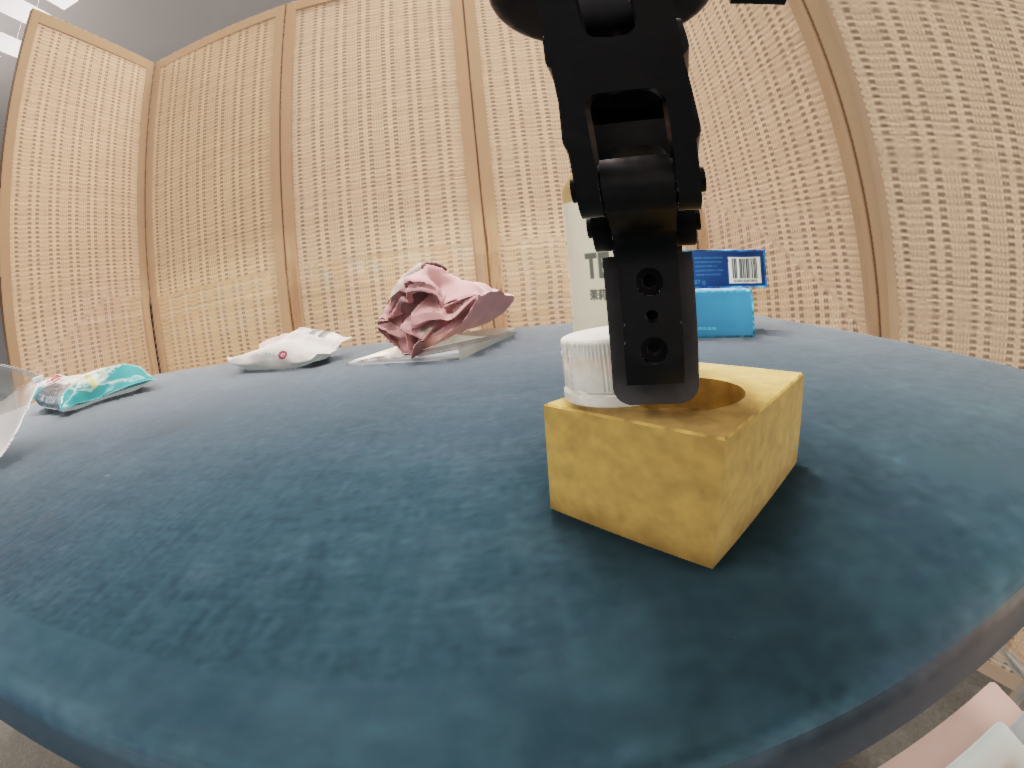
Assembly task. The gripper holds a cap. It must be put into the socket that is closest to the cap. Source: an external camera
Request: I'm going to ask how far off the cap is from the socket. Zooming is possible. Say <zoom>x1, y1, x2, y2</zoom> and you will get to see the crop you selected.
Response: <zoom>470, 170, 900, 600</zoom>
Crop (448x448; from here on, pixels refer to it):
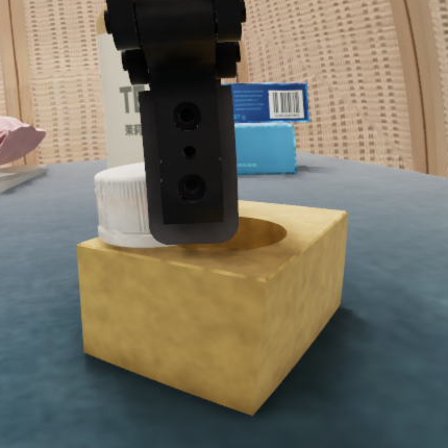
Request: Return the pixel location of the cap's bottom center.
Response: (162, 229)
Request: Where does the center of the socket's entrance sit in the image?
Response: (219, 231)
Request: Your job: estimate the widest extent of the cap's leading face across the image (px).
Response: 127
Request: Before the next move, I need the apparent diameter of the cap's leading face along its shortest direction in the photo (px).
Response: 32
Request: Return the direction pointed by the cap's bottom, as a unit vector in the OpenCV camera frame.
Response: [0.15, 0.97, 0.20]
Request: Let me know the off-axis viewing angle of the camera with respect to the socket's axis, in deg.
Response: 75.4
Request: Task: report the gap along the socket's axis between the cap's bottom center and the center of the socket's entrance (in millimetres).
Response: 1.5
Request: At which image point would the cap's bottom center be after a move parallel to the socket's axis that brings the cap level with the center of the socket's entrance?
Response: (162, 234)
